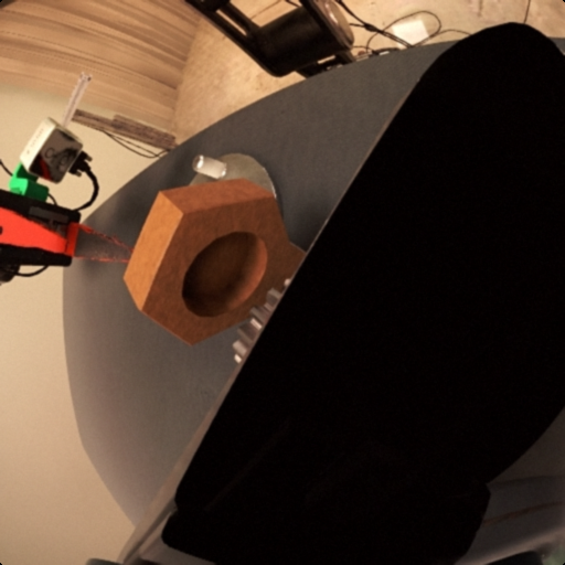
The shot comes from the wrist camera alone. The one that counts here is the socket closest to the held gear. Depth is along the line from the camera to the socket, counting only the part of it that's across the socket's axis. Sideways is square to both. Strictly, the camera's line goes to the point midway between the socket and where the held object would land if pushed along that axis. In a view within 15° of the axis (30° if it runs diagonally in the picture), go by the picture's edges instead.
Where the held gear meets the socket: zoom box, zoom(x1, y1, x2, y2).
zoom(110, 220, 350, 460)
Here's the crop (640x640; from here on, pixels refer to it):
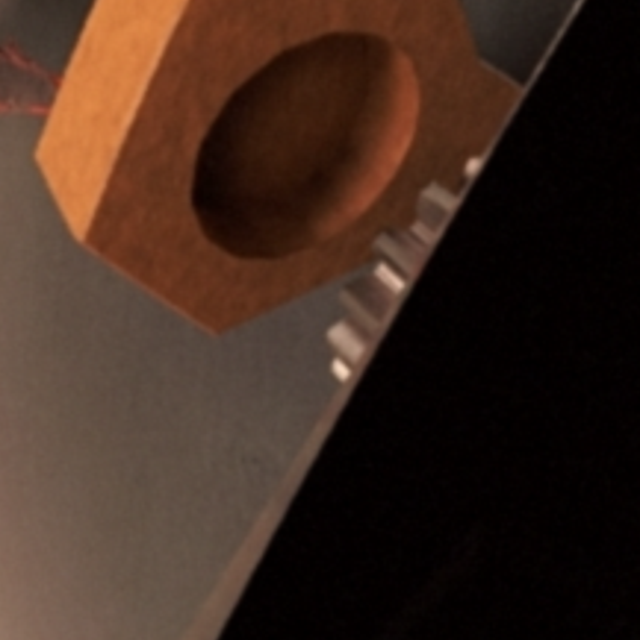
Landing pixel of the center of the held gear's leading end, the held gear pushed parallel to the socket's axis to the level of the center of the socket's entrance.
(333, 168)
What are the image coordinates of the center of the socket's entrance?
(313, 153)
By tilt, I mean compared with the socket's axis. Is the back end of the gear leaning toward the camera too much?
No
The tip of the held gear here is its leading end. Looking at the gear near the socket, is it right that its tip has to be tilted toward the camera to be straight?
No
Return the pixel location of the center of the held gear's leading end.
(439, 271)
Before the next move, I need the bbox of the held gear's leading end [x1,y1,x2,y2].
[323, 148, 537, 379]
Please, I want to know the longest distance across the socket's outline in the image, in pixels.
271 px
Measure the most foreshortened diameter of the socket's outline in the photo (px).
176 px
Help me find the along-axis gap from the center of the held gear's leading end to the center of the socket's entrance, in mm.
27.3 mm
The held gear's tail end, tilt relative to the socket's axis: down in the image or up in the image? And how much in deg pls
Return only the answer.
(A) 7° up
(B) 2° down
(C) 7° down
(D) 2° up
D
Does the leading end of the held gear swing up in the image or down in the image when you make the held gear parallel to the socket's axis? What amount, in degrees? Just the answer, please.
up, 2°
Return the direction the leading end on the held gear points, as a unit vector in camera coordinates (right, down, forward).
[-0.70, -0.54, 0.47]
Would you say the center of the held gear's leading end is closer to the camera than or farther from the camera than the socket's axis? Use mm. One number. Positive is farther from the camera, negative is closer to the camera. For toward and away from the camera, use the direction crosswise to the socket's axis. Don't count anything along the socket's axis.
6.1
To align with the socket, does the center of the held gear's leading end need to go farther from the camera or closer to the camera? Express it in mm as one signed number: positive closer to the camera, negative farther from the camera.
6.1
